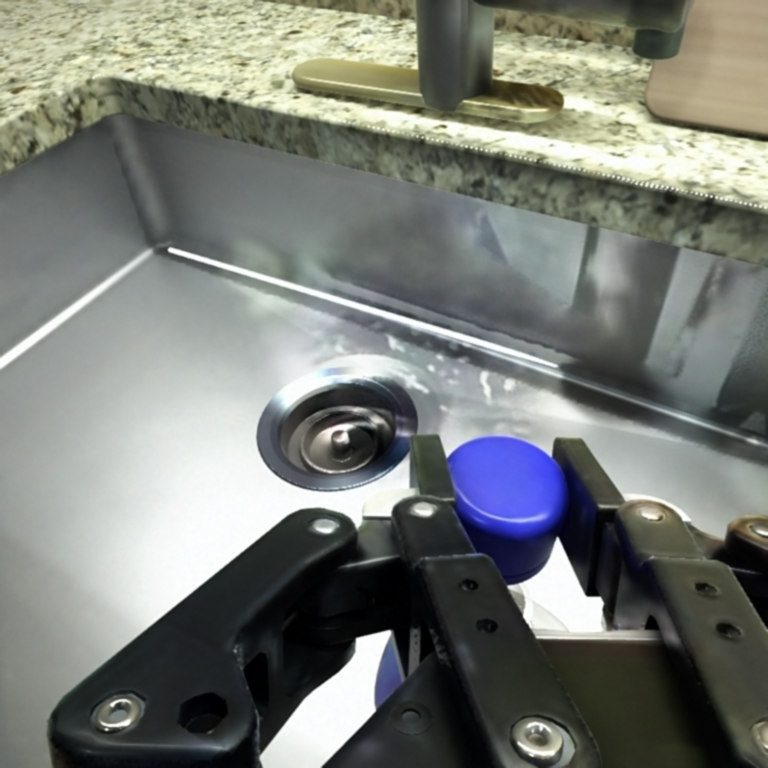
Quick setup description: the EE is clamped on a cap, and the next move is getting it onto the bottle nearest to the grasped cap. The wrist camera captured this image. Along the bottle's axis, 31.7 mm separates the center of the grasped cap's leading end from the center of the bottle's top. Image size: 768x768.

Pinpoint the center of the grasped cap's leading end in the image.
[492, 533]

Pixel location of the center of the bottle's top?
[486, 601]

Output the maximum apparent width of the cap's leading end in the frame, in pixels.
121 px

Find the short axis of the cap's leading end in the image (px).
97 px

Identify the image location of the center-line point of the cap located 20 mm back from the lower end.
[504, 483]

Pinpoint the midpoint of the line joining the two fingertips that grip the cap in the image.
[491, 472]

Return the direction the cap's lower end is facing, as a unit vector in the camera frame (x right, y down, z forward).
[-0.03, 0.73, 0.68]

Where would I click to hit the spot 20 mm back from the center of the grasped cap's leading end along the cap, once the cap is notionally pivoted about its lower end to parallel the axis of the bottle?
[496, 487]

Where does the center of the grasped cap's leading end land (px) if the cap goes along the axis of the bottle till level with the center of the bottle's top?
[488, 592]

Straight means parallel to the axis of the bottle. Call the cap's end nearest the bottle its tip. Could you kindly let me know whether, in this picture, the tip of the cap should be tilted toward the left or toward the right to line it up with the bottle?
The tip should be tilted toward the right.

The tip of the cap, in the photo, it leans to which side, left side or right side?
left

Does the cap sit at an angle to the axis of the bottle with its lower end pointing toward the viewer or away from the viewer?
Toward

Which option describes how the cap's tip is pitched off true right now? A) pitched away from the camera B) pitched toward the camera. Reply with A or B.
B

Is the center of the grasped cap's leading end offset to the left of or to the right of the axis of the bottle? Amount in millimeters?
0 mm

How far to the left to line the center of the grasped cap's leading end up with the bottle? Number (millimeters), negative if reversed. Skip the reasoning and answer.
0

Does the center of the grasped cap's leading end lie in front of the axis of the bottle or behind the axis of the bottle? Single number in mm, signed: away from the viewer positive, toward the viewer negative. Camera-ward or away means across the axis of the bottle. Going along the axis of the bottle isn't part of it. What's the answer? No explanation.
3

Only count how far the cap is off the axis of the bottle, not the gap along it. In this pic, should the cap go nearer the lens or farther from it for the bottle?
Nearer
